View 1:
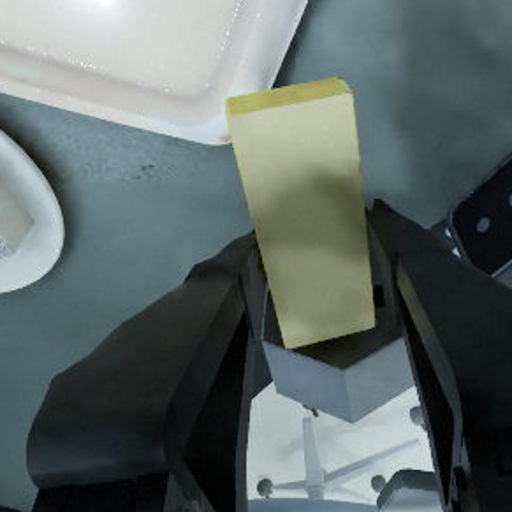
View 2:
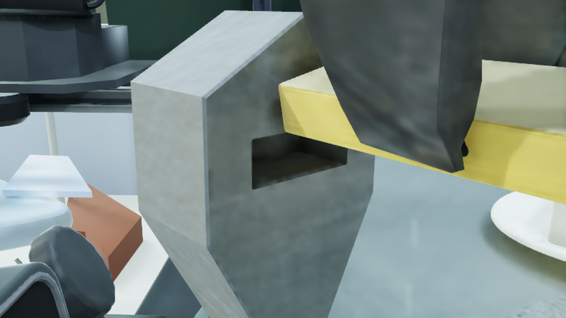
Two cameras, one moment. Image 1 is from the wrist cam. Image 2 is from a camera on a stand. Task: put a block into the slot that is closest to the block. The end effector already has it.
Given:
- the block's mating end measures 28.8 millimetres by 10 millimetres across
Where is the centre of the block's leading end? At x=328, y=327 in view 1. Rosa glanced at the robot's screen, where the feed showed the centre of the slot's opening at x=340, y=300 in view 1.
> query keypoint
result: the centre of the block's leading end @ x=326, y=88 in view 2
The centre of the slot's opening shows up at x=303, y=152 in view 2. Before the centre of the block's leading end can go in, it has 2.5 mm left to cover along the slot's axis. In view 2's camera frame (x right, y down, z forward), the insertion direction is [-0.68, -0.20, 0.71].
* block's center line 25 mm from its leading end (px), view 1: x=317, y=268
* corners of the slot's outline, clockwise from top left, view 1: x=297, y=293, x=382, y=284, x=385, y=307, x=297, y=316
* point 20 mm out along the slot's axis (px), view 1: x=334, y=255
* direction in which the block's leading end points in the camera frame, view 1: [0.10, 0.77, 0.63]
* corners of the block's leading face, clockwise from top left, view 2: x=274, y=84, x=367, y=48, x=370, y=90, x=281, y=131
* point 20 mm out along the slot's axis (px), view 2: x=375, y=172
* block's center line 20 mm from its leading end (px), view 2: x=403, y=100
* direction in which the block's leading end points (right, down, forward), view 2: [-0.68, -0.21, 0.71]
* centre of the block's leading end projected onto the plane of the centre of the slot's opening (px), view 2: x=318, y=86
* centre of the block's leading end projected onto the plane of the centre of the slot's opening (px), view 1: x=329, y=333
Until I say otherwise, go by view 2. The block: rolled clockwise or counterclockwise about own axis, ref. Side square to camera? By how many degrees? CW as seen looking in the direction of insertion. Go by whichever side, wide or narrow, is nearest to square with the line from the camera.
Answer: 23 degrees counterclockwise
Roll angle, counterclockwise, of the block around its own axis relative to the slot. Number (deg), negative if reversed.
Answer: 12
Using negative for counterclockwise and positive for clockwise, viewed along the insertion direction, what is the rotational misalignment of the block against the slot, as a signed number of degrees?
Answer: -12°
